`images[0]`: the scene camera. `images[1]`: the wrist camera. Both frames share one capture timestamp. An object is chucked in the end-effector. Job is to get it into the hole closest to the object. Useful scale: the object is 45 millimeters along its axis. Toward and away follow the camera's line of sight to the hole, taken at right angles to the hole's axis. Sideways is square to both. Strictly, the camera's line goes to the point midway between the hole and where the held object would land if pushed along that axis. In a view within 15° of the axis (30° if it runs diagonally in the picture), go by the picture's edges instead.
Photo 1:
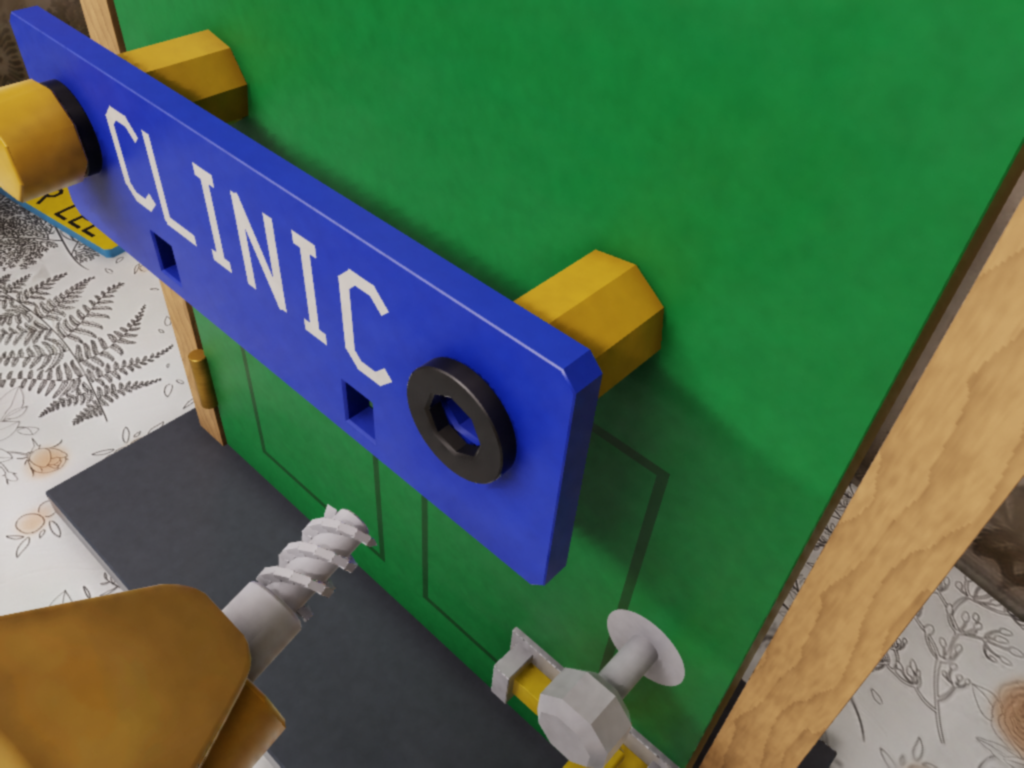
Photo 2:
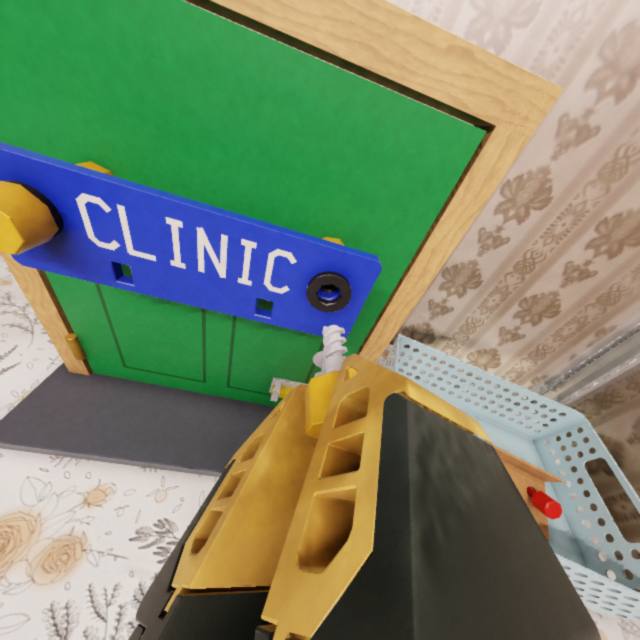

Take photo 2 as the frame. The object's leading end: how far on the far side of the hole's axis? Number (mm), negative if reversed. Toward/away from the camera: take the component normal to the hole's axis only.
2.4
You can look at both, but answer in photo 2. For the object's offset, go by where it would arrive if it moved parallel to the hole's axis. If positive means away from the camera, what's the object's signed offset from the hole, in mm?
+2.4 mm
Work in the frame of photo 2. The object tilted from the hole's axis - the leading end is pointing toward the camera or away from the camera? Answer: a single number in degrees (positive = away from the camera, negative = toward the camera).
-10.3
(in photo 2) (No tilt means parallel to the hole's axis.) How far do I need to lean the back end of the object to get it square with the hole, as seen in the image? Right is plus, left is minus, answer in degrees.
-3.8°
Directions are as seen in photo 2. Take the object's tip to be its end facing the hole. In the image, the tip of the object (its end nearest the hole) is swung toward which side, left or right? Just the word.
left
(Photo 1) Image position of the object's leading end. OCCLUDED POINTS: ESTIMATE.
(355, 520)
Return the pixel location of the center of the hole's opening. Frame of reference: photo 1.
(452, 427)
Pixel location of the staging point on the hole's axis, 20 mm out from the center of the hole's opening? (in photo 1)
(363, 489)
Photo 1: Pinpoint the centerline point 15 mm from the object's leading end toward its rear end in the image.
(287, 592)
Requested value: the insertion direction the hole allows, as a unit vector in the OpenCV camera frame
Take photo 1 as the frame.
[0.68, -0.48, 0.56]
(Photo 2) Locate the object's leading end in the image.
(333, 328)
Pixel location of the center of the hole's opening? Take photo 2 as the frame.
(328, 294)
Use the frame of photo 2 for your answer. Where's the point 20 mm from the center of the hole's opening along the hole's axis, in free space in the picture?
(328, 318)
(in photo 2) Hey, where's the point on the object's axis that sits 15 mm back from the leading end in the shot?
(335, 356)
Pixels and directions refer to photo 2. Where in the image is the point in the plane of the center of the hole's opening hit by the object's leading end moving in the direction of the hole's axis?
(333, 298)
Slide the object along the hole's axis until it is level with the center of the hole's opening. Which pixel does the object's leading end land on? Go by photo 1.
(463, 442)
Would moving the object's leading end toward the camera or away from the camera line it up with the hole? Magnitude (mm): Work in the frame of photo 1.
Away, 0.2 mm
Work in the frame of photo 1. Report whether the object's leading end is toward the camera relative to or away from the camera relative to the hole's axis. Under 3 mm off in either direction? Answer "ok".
ok
